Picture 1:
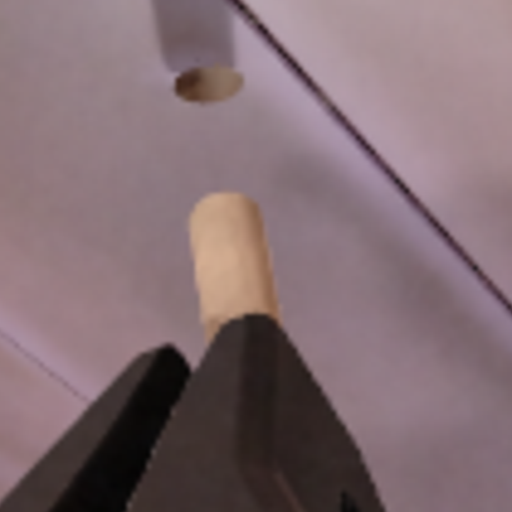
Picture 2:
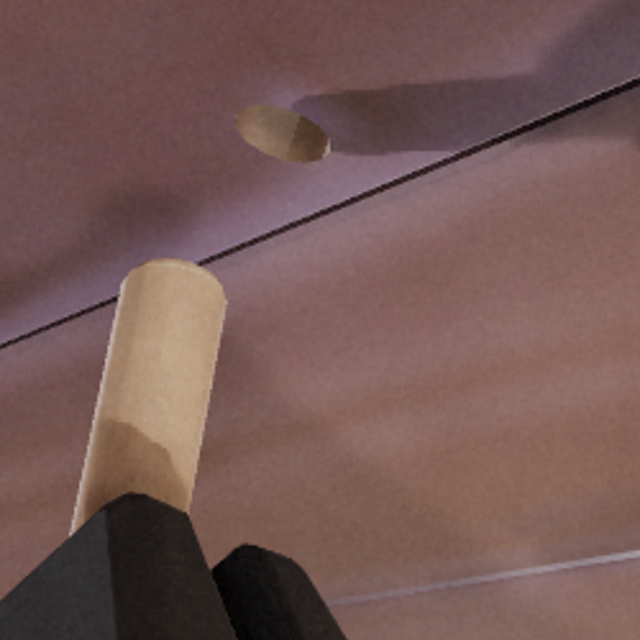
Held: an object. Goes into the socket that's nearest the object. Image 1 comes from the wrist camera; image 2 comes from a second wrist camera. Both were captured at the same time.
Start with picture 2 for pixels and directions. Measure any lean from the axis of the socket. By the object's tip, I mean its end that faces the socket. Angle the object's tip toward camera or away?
toward
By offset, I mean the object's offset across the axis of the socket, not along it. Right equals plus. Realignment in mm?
3 mm
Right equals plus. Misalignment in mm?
-3 mm
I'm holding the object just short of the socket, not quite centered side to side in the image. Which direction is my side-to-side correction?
Rightward.
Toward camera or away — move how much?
2 mm toward the camera.
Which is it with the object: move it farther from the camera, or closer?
Move it closer to the camera, 2 mm.
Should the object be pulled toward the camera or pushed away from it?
pulled
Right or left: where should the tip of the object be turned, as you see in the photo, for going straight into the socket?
right
